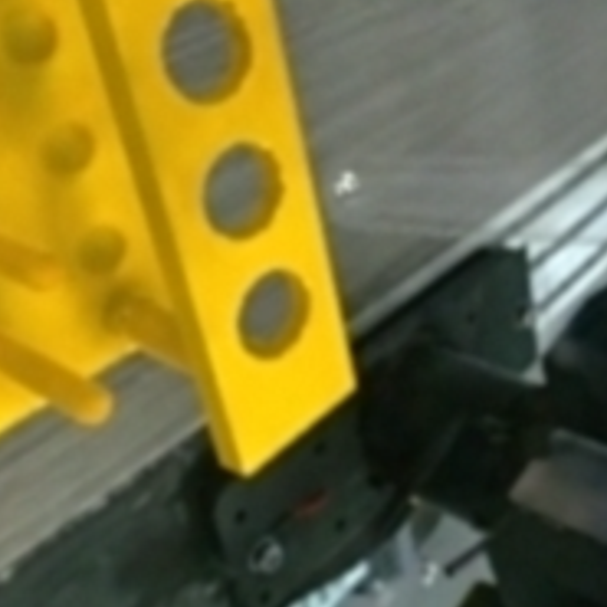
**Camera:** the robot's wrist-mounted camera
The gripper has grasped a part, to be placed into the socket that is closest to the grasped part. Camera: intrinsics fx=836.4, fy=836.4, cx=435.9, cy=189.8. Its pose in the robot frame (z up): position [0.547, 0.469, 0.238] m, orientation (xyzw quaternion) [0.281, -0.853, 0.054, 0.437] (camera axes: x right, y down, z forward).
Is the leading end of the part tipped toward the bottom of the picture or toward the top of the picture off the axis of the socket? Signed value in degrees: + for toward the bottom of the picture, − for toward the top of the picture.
8
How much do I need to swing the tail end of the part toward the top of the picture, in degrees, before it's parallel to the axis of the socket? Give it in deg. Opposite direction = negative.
-8
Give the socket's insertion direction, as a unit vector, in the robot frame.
[0.00, 0.00, -1.00]
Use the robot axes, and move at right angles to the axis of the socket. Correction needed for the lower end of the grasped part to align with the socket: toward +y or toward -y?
+y
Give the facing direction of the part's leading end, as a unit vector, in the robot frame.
[0.08, 0.19, -0.98]
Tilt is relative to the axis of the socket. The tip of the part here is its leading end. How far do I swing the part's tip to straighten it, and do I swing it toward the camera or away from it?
8°, away from the camera
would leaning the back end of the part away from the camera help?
no
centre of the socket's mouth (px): [244, 191]
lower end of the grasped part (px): [329, 190]
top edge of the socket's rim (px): [256, 143]
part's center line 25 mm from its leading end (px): [436, 195]
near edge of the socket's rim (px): [204, 182]
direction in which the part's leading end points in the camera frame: [-0.88, -0.04, 0.48]
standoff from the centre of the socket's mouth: 2.4 cm
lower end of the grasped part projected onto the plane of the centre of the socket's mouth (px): [252, 174]
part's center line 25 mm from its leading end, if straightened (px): [423, 211]
